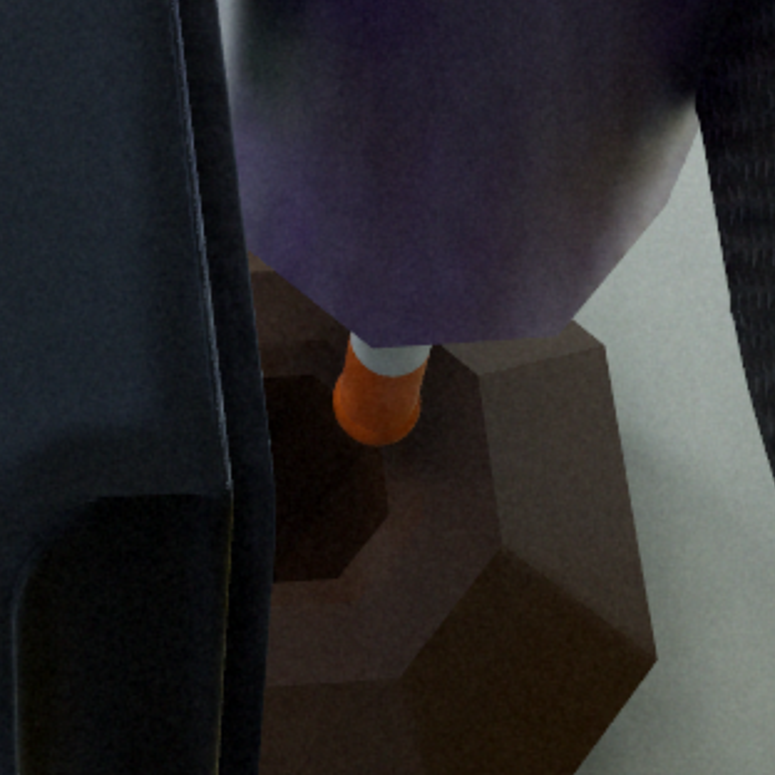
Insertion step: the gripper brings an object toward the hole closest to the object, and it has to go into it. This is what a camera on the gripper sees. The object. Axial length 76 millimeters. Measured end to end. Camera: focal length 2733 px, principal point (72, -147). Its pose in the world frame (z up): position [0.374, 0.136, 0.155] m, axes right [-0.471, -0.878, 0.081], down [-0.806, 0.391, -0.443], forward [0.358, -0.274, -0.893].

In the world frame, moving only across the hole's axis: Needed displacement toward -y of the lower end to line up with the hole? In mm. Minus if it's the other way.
-5.3
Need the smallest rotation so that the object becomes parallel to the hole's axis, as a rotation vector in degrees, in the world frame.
[4, -6, 0]
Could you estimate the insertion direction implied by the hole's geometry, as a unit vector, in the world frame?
[0.00, 0.00, -1.00]
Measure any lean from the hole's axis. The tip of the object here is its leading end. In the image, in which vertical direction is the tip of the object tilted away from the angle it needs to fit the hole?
Down
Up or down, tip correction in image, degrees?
Up 3°
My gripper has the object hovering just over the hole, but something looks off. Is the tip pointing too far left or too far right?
Too far right.
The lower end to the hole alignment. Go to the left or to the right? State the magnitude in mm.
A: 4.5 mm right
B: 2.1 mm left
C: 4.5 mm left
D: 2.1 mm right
C
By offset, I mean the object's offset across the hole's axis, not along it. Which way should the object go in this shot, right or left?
It should go left.
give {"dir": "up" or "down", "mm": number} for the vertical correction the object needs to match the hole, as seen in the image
{"dir": "down", "mm": 2.7}
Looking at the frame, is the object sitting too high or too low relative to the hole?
Too high
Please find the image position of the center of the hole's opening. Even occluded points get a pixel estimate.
(287, 470)
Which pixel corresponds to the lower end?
(373, 415)
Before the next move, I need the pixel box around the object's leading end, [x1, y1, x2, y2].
[333, 376, 413, 454]
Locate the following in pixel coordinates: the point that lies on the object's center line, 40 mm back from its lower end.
(444, 99)
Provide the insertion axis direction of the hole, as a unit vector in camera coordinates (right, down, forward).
[-0.08, 0.44, 0.89]
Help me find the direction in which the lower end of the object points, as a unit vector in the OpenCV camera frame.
[0.02, 0.50, 0.87]
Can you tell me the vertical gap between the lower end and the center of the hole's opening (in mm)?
1.4 mm
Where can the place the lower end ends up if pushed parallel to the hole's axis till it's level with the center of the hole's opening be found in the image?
(369, 421)
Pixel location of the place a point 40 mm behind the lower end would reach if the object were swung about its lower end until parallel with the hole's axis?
(552, 156)
